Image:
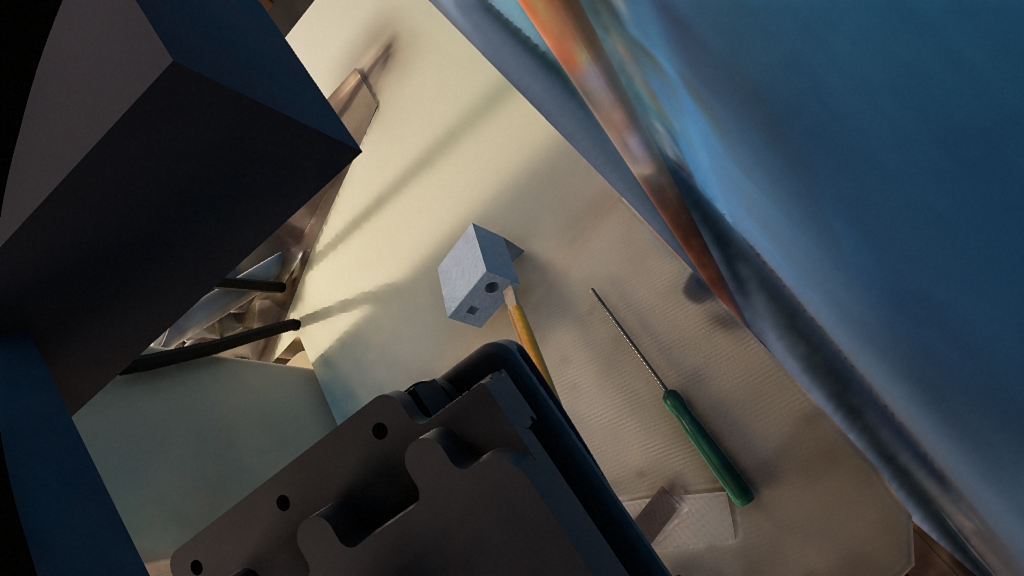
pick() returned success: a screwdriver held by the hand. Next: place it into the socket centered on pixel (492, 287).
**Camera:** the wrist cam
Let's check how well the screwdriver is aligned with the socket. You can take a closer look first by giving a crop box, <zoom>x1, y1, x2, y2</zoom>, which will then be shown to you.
<zoom>460, 230, 560, 330</zoom>
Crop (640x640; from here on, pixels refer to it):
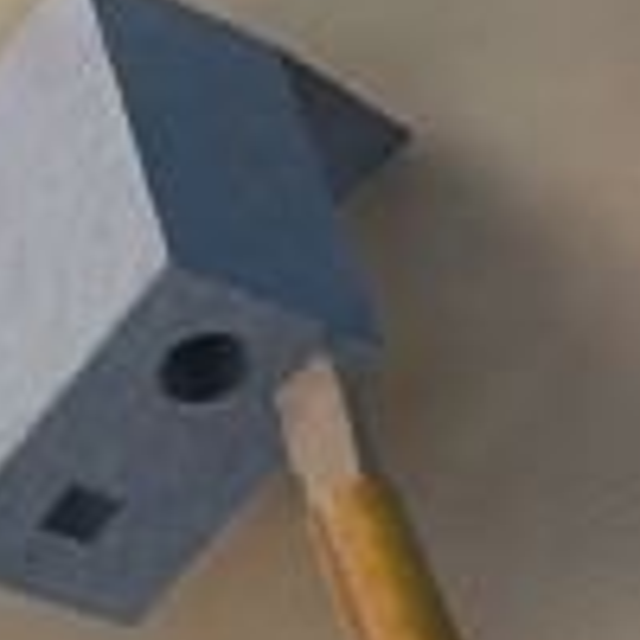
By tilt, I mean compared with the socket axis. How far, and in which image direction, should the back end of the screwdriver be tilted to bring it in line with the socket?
4° to the left
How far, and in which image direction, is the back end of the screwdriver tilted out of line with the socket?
4° to the right
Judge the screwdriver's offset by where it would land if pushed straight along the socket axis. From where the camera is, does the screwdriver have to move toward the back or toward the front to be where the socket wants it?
front
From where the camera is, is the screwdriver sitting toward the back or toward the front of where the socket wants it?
back
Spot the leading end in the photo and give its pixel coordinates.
x=303, y=373
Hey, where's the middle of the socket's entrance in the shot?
x=205, y=367
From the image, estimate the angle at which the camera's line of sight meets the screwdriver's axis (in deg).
45°
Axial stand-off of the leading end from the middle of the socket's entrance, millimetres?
2.1 mm
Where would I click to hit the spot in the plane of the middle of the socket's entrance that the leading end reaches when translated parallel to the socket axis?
x=297, y=355
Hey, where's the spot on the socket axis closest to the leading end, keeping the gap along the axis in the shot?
x=211, y=386
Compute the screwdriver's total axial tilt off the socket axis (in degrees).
4°
